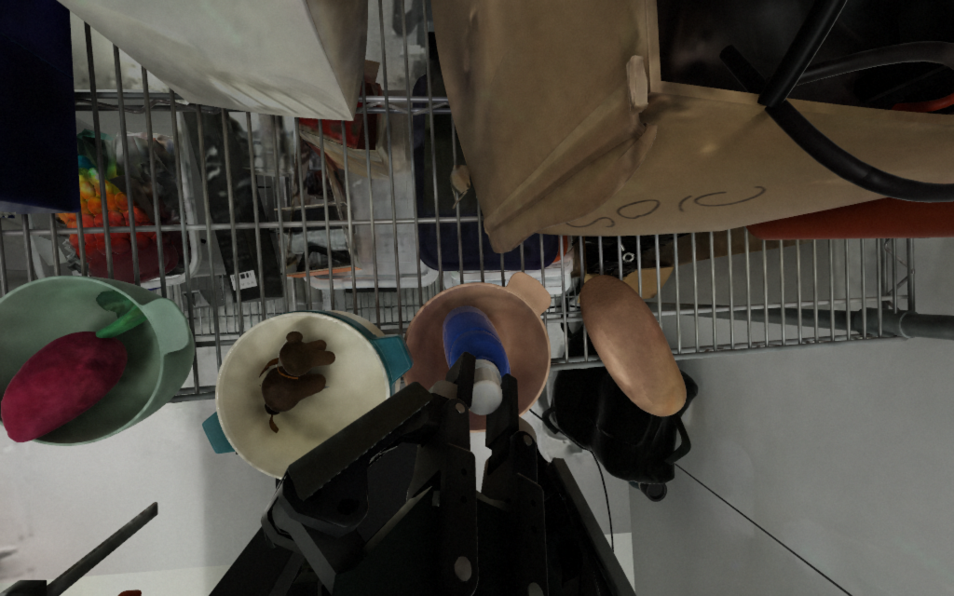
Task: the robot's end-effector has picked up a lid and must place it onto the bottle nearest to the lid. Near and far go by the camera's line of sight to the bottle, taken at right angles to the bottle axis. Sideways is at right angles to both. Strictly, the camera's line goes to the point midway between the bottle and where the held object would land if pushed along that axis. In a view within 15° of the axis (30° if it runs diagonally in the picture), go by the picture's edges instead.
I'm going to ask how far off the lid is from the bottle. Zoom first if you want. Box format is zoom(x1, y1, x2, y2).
zoom(410, 320, 510, 420)
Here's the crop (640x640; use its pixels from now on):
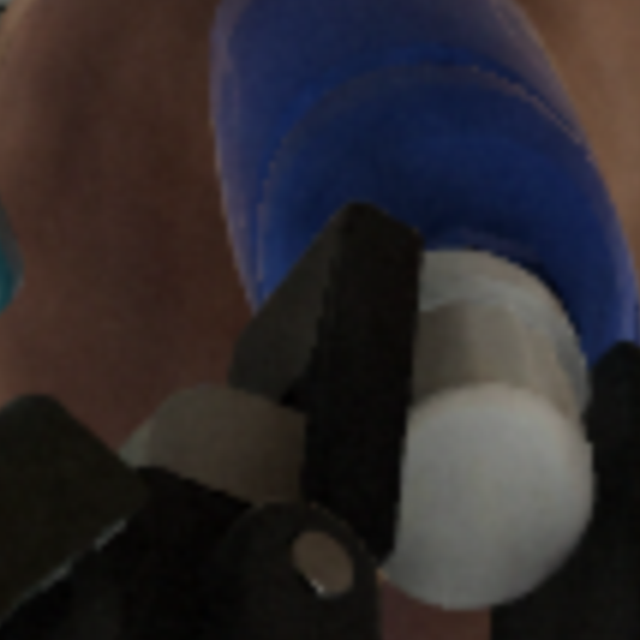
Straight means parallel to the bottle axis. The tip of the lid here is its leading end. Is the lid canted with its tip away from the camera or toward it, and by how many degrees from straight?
Tip toward the camera, 8°
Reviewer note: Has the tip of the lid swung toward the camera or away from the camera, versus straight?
The tip has swung 8° toward the camera.
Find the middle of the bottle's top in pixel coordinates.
(479, 349)
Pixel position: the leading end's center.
(445, 374)
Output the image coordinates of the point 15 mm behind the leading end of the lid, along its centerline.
(465, 448)
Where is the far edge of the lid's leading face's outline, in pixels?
(499, 486)
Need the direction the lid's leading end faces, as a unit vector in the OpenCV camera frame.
[-0.11, -0.17, 0.98]
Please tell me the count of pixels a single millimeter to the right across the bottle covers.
10.7
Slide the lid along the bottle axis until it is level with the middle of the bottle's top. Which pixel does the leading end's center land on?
(439, 361)
